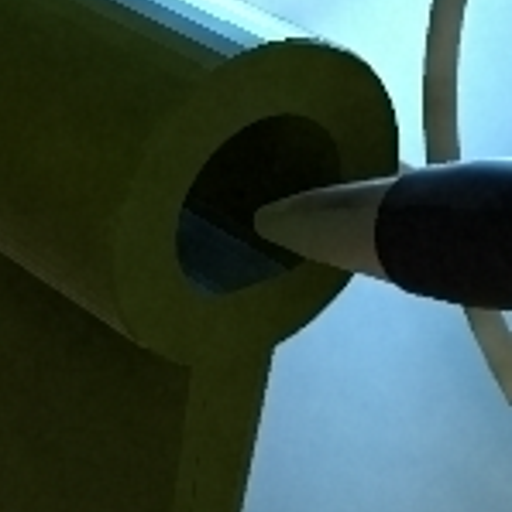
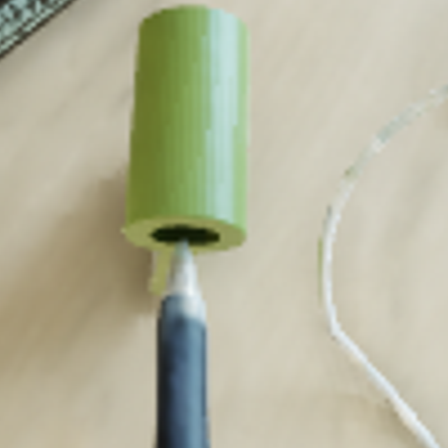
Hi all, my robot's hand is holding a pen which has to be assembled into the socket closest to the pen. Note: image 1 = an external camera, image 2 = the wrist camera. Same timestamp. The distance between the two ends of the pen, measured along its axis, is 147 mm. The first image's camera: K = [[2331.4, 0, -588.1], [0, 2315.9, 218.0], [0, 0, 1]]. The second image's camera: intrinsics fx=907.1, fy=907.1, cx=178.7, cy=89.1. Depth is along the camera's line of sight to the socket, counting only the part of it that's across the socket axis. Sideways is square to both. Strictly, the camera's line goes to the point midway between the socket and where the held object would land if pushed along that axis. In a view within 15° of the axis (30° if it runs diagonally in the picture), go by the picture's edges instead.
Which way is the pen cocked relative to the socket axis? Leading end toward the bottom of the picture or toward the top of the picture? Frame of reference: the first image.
Down
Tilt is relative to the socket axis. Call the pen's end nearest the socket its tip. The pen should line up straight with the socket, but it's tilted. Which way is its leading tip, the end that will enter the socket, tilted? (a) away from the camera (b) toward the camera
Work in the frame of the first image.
a
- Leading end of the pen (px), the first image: (267, 221)
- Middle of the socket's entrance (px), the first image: (259, 209)
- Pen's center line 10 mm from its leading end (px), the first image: (362, 227)
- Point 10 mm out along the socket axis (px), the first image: (353, 261)
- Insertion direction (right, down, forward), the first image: [-0.38, -0.39, 0.84]
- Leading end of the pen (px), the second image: (181, 243)
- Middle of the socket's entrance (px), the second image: (185, 236)
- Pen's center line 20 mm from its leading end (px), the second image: (180, 322)
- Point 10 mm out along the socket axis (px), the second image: (183, 281)
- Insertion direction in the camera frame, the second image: [0.04, -0.90, 0.44]
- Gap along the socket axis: 1.7 mm
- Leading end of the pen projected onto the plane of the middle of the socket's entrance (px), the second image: (182, 236)
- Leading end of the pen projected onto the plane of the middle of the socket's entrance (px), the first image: (252, 212)
